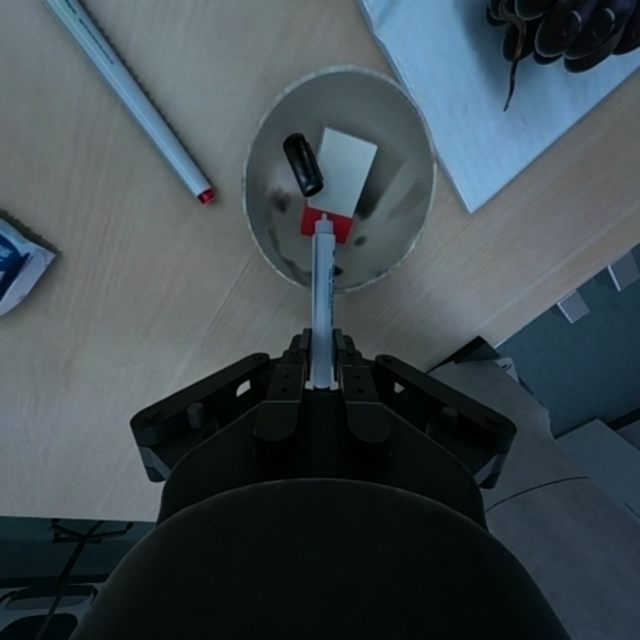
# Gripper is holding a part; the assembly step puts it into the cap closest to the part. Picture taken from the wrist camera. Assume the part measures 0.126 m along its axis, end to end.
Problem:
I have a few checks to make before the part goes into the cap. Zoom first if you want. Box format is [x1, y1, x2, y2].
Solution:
[250, 140, 390, 280]
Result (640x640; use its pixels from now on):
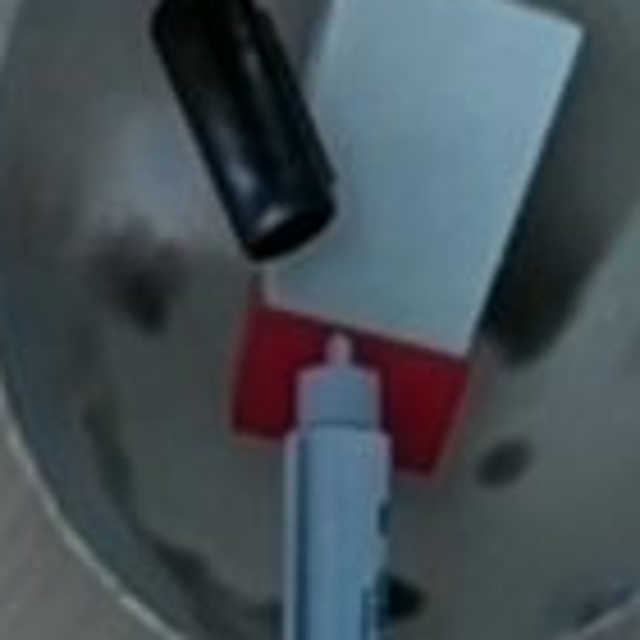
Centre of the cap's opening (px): [292, 235]
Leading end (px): [339, 335]
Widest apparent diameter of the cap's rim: 91 px
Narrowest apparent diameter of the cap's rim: 30 px
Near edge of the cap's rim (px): [286, 220]
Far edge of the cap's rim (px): [298, 248]
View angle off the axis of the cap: 73 deg
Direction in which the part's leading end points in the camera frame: [0.01, -0.98, -0.22]
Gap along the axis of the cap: 15.9 mm
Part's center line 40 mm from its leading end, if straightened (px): [450, 600]
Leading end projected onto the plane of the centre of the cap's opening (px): [291, 221]
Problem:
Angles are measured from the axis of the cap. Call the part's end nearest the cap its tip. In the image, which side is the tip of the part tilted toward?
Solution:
Right
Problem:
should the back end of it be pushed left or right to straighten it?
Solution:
right
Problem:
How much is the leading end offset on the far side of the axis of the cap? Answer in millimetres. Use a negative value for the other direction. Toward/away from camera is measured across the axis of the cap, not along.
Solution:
-4.9
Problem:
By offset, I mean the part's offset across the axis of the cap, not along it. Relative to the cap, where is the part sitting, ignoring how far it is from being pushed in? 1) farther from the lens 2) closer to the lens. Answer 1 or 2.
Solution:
2
